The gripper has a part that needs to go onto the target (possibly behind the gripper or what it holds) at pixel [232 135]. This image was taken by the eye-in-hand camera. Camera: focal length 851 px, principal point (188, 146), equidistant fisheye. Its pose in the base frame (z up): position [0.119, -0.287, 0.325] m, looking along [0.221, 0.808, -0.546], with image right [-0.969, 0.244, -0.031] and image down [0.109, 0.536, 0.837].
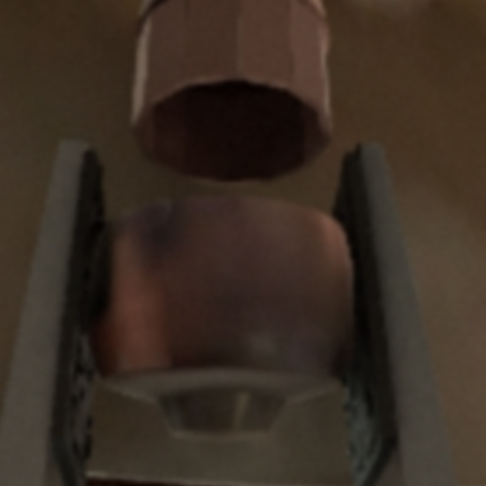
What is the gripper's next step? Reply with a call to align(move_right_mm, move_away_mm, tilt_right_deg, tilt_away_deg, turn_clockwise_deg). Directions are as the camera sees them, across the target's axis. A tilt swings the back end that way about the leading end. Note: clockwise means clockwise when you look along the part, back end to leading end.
align(1.6, 1.9, 0, -8, 0)

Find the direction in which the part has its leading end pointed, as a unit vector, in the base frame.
[-0.02, -0.13, -0.99]

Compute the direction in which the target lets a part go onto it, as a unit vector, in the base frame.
[0.00, 0.00, -1.00]

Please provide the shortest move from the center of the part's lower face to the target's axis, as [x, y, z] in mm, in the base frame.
[-1.1, 2.2, 0.0]

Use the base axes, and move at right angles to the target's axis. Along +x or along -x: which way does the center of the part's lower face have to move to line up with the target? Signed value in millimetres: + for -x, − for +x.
+1

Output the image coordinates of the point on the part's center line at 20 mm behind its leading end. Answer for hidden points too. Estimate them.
(221, 366)

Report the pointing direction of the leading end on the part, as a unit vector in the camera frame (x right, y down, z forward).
[0.02, -0.90, 0.43]

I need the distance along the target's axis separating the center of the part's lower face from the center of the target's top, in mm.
21 mm

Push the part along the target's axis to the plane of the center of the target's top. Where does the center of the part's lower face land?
(223, 129)

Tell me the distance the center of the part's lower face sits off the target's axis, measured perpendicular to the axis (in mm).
2 mm
